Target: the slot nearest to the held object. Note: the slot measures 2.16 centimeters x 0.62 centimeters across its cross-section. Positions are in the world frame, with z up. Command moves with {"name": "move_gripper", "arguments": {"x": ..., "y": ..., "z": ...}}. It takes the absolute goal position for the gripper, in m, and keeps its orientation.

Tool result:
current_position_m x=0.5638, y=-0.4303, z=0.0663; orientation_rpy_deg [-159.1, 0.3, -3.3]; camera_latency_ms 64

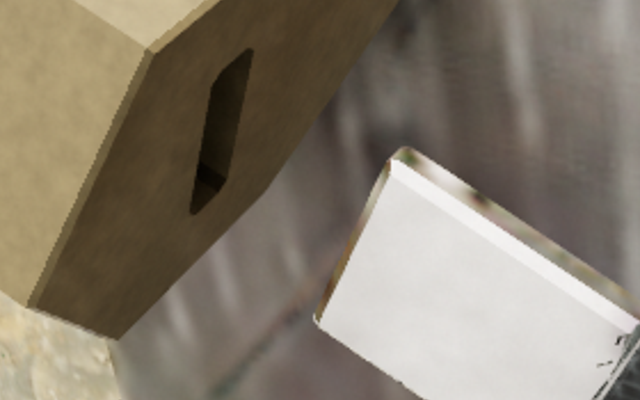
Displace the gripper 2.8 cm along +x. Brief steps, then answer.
Now at x=0.5638, y=-0.4303, z=0.0663
Move by x=0.0280, y=0.0000, z=0.0000
x: 0.5638 + 0.0280 = 0.5918
y: -0.4303 + 0.0000 = -0.4303
z: 0.0663 + 0.0000 = 0.0663
So: {"name": "move_gripper", "arguments": {"x": 0.5918, "y": -0.4303, "z": 0.0663}}
